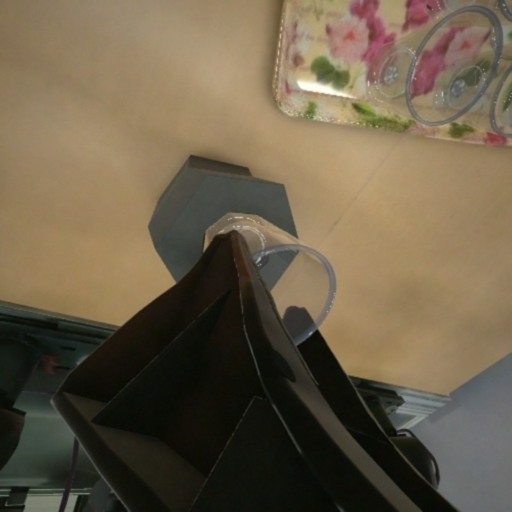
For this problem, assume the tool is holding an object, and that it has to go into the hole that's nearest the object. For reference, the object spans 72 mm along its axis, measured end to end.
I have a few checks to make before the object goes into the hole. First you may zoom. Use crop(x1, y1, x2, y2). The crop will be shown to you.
crop(160, 170, 350, 360)
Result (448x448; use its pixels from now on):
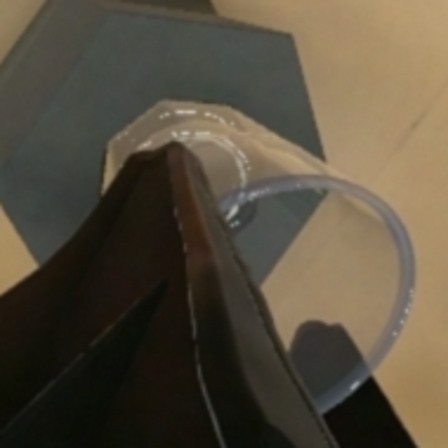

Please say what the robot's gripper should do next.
Tilt the object's tail end 7 degrees right and 4 degrees up in the image, pivoting on its leading end. Move the object 4.3 mm right and 7.4 mm down in the image. Then slide it straight in.
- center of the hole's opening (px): (185, 187)
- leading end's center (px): (181, 174)
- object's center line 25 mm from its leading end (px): (206, 213)
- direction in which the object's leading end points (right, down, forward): [-0.33, -0.45, 0.83]
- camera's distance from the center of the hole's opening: 19.0 cm
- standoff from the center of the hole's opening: 7.2 mm
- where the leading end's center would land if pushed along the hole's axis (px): (172, 167)
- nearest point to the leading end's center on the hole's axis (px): (194, 195)
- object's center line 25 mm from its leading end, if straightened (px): (216, 205)
